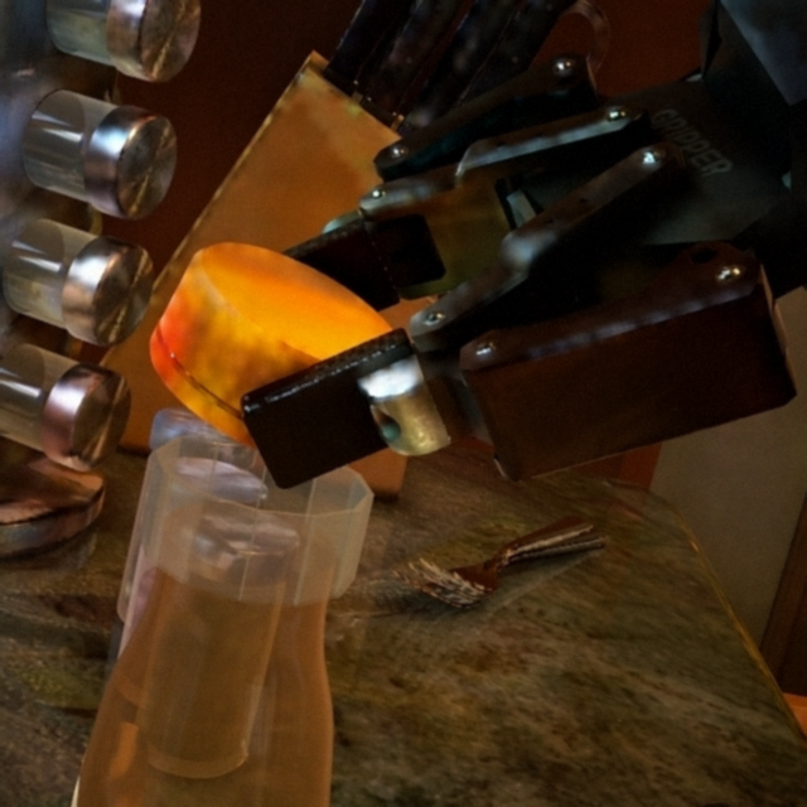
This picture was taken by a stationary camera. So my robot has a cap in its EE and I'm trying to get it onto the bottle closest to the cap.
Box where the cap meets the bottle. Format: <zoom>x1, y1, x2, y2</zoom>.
<zoom>0, 190, 420, 610</zoom>
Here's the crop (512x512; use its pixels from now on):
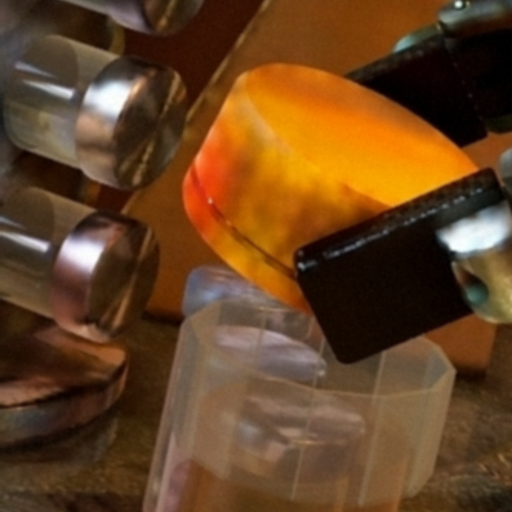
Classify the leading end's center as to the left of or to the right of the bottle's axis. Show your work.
Leading end at (312, 250), bottle at (323, 344)
Gap along the axis ≈ 13.3 mm
Pushed straight on, it lands at (298, 318)
Its miss has a component of 29.4 px to the left
Scale that way ≈ 5.57 px/mm
Offset = 29.4 / 5.57 = 5.3 mm
Answer: Left
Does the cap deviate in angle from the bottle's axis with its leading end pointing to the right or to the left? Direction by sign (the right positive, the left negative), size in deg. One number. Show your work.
Leading end at (312, 250)
20 mm back along its center line: (362, 158)
If it were straight, that would be at (334, 145)
The difference has a component of 30.6 px to the right
At about 5.65 px/mm, that's 30.6 / 5.65 = 5.4 mm
Its top leans asin(5.4 / 20) = 16° that way, so its leading end points to the left
Answer: -16
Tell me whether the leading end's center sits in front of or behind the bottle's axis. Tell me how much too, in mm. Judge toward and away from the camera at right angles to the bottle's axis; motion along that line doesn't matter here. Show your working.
Leading end at (312, 250), bottle at (323, 344)
Gap along the axis ≈ 13.3 mm
Pushed straight on, it lands at (298, 318)
Its miss has a component of 19.7 px away from the viewer
Scale that way ≈ 1.83 px/mm
Offset = 19.7 / 1.83 = 10.8 mm
Answer: Behind, 10.8 mm
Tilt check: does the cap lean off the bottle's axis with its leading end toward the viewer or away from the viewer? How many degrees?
Away, 6°
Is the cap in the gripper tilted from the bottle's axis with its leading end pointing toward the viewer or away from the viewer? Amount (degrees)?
Away, 6°
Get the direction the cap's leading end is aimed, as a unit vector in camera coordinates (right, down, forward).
[-0.47, 0.81, 0.35]
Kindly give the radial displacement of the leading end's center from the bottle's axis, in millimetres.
12.0 mm
